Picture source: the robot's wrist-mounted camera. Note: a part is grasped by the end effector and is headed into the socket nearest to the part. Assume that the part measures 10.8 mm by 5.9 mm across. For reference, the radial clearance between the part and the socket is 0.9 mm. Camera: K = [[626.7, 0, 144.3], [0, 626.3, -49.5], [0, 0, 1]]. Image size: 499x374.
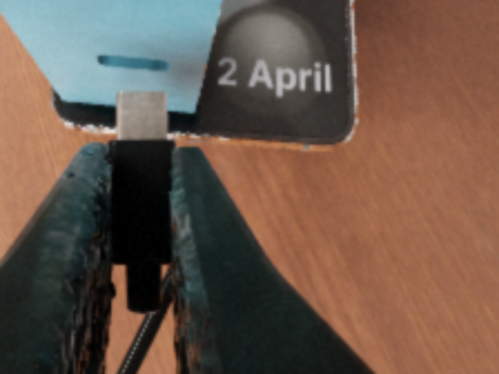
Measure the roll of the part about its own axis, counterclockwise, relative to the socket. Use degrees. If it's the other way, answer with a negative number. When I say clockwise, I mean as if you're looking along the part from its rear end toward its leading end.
1
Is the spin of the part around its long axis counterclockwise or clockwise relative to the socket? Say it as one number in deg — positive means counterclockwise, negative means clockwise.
1
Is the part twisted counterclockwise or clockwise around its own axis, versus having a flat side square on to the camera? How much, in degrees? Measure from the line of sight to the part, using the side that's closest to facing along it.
3 degrees counterclockwise
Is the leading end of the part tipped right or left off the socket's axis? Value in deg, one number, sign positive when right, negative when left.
-7
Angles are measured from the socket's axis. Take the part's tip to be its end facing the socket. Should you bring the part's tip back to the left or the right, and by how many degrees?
The right, 7°
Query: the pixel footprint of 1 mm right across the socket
5.7
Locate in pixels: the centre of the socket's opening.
(133,63)
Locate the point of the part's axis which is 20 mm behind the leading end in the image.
(143,225)
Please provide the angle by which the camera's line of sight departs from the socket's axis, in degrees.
76
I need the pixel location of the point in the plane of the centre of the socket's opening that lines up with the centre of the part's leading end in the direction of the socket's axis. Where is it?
(145,56)
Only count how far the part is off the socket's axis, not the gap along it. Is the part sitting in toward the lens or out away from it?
in
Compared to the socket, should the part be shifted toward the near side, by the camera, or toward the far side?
Toward the far side, 5.4 mm.
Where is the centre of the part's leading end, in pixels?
(141,91)
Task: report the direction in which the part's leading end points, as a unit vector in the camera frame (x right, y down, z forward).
[-0.01, -0.95, 0.31]
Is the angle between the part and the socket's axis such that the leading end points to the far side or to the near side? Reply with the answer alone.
near side
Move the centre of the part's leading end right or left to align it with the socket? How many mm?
1.9 mm left
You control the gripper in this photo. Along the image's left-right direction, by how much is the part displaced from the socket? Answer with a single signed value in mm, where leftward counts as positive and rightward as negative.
-1.9 mm
